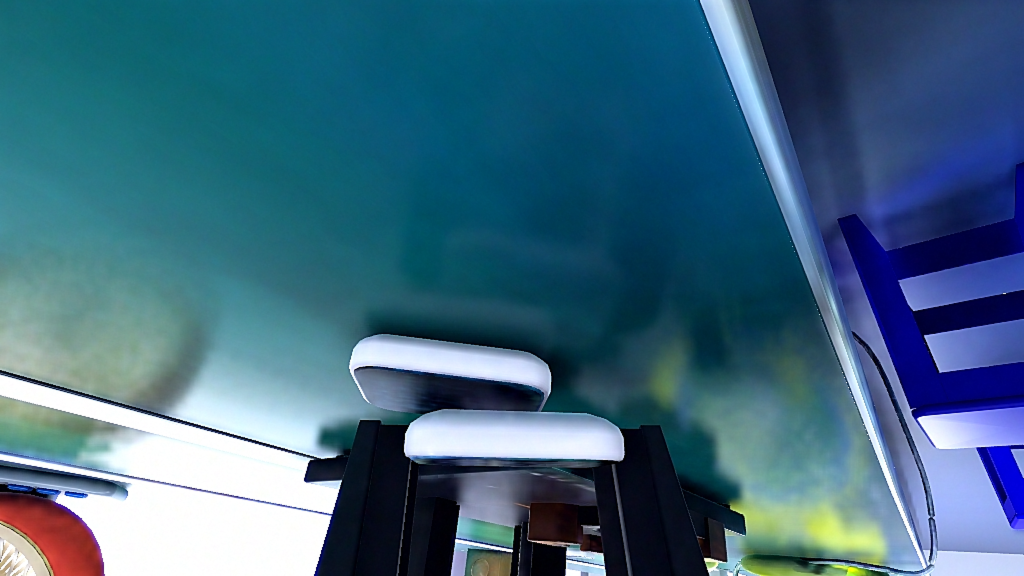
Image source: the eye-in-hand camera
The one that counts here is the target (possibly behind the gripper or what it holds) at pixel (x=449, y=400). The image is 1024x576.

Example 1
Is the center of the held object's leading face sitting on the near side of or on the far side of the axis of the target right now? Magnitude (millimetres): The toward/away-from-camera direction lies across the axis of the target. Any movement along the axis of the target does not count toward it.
5.0 mm to the near side

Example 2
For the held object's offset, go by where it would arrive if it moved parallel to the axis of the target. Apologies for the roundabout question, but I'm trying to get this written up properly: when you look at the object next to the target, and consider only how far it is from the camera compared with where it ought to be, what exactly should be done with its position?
Move it farther from the camera
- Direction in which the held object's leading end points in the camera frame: [0.02, -0.93, 0.36]

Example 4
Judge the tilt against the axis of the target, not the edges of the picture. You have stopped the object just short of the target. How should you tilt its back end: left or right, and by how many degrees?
Left, 5°

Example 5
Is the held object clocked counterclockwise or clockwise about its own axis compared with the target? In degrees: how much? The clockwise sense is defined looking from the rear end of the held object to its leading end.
1° clockwise

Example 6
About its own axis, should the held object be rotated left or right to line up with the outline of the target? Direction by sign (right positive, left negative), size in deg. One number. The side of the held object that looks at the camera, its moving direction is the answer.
-1
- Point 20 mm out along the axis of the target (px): (436, 483)
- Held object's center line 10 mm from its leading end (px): (510, 460)
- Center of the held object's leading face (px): (511, 417)

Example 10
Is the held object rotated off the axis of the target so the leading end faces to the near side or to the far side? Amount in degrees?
8° to the near side

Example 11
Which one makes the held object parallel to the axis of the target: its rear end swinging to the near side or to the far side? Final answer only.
Near side

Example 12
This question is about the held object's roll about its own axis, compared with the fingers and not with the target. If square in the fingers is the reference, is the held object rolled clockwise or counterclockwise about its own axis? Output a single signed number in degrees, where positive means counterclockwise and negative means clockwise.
-2

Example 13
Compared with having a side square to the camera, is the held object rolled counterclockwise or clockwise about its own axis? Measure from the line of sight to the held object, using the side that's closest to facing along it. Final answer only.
Clockwise
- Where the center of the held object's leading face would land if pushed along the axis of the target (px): (512, 401)
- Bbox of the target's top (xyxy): [349, 366, 548, 425]
